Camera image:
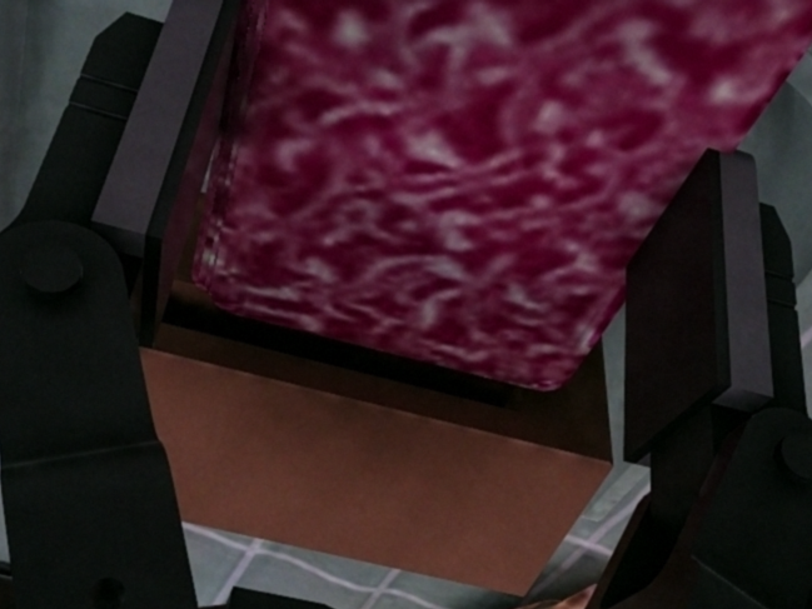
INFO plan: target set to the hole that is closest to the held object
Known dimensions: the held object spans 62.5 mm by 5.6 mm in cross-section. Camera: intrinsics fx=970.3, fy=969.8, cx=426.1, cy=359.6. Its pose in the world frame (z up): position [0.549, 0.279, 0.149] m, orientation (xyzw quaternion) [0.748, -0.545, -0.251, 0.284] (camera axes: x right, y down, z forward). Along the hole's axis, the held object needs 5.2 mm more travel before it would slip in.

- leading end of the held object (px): (384, 339)
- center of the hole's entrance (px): (331, 341)
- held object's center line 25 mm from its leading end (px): (428, 232)
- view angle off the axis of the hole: 46°
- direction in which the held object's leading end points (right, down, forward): [-0.29, 0.58, 0.76]
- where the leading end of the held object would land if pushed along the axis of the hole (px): (376, 360)

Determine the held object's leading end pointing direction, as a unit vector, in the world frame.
[-0.99, 0.02, -0.11]

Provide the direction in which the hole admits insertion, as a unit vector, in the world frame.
[-1.00, 0.00, 0.00]

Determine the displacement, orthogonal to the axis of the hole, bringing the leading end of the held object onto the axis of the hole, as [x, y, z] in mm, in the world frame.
[0.0, 7.8, -1.7]

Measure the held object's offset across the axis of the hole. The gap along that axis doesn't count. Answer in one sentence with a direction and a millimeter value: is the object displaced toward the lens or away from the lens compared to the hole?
It is displaced 0.9 mm toward the lens.

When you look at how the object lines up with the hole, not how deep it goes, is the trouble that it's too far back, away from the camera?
No

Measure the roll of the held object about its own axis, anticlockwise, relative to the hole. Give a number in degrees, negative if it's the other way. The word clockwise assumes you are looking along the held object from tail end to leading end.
+2

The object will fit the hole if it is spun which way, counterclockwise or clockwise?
clockwise

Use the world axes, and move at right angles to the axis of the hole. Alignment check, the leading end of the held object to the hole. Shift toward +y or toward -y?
+y

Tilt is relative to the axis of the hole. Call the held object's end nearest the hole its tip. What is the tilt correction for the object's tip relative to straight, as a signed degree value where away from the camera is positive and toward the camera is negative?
-6°

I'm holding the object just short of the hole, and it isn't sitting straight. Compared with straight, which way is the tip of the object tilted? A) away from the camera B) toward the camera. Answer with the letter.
A
